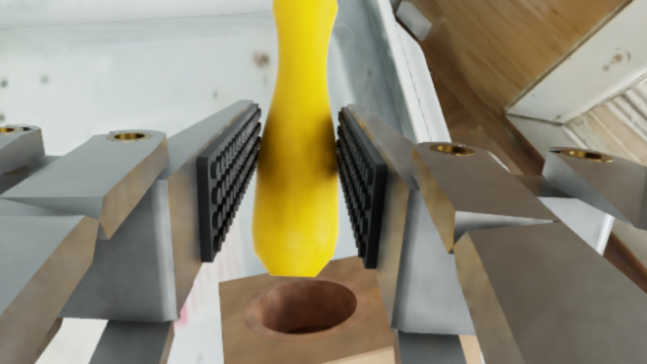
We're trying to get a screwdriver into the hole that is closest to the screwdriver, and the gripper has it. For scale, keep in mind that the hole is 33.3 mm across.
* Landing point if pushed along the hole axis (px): [296, 307]
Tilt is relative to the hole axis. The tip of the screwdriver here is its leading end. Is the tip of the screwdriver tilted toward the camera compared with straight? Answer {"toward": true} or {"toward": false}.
{"toward": true}
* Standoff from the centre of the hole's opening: 11.0 mm
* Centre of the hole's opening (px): [305, 303]
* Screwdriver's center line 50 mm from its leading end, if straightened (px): [274, 116]
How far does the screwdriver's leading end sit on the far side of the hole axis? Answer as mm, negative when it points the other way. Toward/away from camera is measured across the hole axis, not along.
-1.8
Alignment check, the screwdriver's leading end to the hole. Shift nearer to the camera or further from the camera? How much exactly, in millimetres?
Further, 1.8 mm
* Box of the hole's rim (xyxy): [254, 280, 357, 334]
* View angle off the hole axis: 61 degrees
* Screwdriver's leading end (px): [292, 276]
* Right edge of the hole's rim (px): [356, 297]
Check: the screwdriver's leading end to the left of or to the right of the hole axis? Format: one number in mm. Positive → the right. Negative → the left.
-3.1
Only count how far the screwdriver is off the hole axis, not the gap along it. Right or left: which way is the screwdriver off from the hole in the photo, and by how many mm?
Left, 3.1 mm
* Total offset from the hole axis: 3.6 mm
